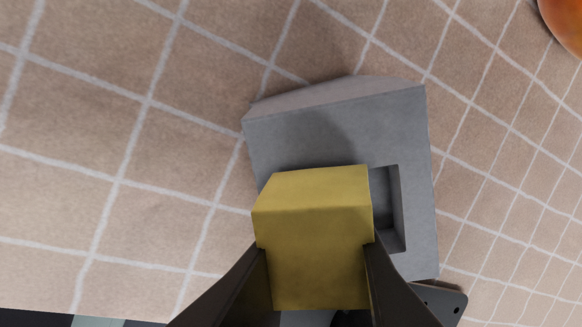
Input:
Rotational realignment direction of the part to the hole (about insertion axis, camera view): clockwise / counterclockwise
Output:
counterclockwise
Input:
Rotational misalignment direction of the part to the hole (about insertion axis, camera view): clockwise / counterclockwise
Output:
clockwise
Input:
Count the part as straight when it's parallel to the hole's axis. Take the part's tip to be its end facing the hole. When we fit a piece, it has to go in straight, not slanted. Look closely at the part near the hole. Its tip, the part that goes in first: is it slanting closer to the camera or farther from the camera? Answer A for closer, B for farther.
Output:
B
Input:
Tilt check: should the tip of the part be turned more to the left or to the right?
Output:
left
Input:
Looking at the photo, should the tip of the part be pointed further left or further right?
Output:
It should be pointed further left.
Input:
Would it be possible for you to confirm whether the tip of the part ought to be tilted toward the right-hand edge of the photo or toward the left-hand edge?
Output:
It ought to be tilted toward the left-hand edge.
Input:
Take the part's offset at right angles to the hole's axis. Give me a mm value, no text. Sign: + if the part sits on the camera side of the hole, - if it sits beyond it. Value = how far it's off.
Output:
8.6
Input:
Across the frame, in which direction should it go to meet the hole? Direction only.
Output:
right
